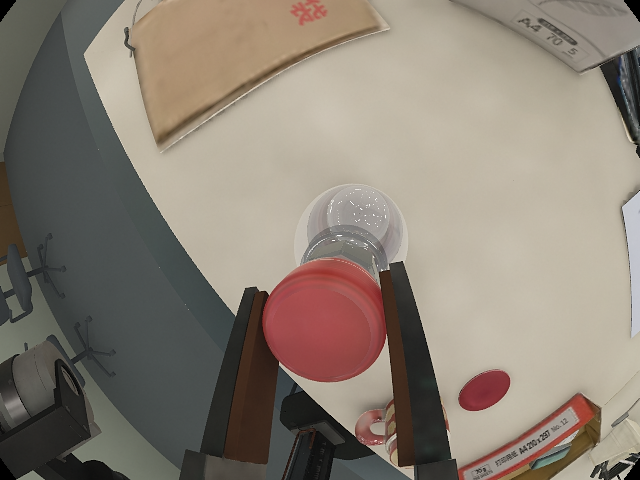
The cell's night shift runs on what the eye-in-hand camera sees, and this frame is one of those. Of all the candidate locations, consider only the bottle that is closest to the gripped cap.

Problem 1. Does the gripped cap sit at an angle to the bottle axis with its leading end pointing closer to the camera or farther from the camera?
farther

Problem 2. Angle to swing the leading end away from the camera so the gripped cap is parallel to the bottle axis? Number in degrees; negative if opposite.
-5

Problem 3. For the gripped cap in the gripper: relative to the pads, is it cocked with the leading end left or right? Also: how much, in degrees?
0°

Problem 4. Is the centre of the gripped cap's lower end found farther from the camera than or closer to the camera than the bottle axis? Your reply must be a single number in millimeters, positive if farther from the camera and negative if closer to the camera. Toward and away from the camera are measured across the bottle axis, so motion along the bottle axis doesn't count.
4.1
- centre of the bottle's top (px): (337, 292)
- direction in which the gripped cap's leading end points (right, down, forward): [0.19, -0.12, 0.97]
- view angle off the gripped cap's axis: 23°
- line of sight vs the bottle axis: 24°
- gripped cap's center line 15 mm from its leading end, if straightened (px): (323, 335)
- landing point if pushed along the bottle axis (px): (333, 303)
